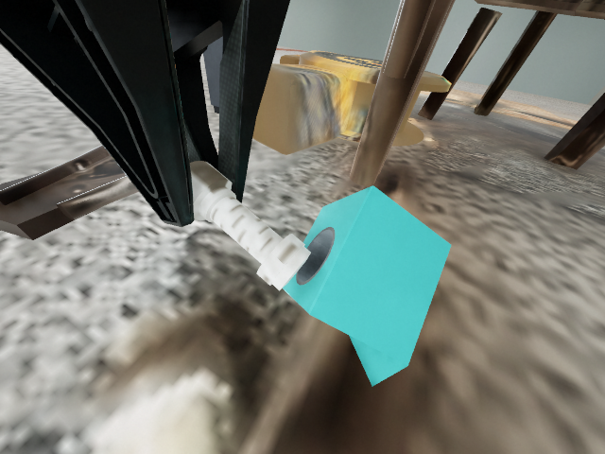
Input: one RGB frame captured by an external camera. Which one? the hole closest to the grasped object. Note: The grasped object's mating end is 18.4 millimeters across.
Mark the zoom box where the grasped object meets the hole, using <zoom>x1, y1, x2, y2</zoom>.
<zoom>70, 60, 440, 430</zoom>
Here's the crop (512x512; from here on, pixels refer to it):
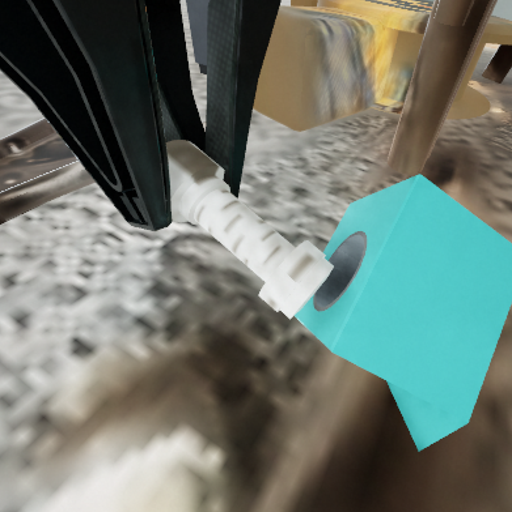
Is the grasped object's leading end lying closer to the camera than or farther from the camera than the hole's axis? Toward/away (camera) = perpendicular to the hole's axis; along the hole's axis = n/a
closer
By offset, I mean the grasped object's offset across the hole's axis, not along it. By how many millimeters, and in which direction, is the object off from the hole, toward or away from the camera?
6.9 mm toward the camera
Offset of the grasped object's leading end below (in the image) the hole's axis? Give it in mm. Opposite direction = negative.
8.8
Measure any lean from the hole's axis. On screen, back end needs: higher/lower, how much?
Lower, 10°
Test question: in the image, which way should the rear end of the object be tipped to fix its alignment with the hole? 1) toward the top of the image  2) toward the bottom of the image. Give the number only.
2
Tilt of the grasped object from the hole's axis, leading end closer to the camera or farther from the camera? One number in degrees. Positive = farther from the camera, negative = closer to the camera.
-19
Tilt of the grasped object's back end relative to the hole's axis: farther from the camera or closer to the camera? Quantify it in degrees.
farther, 19 degrees
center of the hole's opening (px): [338, 269]
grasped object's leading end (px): [314, 293]
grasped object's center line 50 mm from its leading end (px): [175, 173]
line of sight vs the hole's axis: 70 degrees
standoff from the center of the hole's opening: 5.0 mm
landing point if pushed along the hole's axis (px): [330, 302]
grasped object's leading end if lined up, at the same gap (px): [324, 260]
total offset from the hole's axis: 11.2 mm
